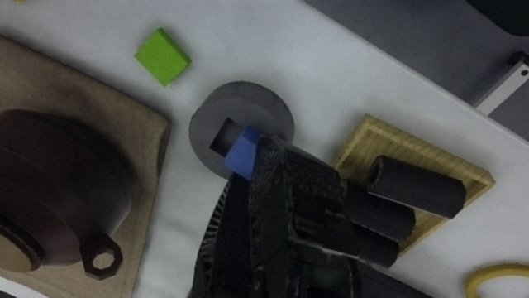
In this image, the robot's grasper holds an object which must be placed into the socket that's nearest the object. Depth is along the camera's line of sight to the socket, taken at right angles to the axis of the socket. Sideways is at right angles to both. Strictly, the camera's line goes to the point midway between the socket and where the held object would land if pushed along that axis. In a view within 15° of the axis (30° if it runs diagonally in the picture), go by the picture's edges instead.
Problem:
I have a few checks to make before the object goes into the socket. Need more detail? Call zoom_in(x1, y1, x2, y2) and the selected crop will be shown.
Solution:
zoom_in(190, 20, 390, 220)
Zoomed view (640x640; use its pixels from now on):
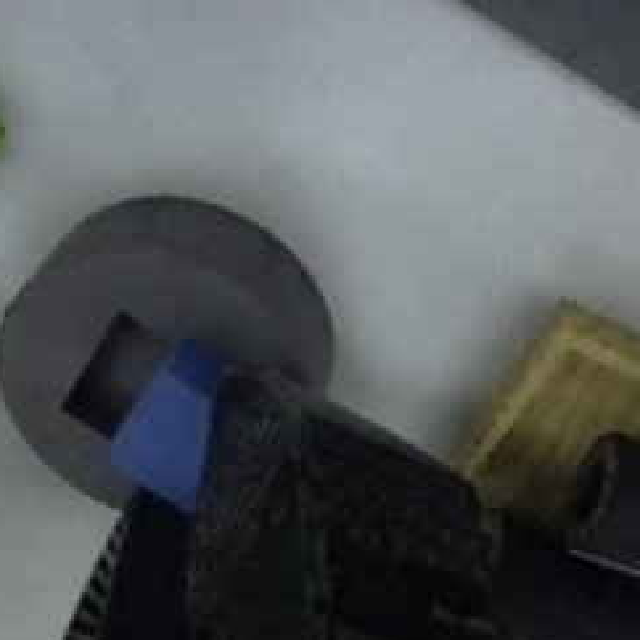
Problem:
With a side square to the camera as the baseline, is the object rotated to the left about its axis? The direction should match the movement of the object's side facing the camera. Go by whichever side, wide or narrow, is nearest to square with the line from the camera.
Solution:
No
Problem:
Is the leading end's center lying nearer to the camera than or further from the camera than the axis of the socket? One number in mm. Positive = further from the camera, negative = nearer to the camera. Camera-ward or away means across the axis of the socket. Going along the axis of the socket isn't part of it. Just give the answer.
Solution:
-5.2
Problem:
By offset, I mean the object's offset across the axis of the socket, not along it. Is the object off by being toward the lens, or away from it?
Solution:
Toward the lens, 5.2 mm.
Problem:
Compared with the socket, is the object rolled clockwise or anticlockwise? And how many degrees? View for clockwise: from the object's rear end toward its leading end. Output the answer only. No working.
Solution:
1° clockwise
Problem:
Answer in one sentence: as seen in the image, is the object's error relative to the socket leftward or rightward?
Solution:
Its error is rightward.
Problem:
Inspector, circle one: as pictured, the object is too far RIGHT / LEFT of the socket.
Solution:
Right
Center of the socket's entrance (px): (151, 400)
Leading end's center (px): (209, 415)
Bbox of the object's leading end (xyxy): [122, 332, 302, 489]
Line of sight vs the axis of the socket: 40°
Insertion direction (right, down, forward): [0.22, -0.58, 0.79]
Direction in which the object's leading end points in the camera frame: [0.20, -0.57, 0.80]
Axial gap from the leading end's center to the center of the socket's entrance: 3.2 mm
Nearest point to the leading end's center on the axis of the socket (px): (146, 410)
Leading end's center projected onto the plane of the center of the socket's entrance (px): (214, 404)
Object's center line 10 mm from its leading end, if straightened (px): (195, 449)
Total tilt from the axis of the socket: 1°
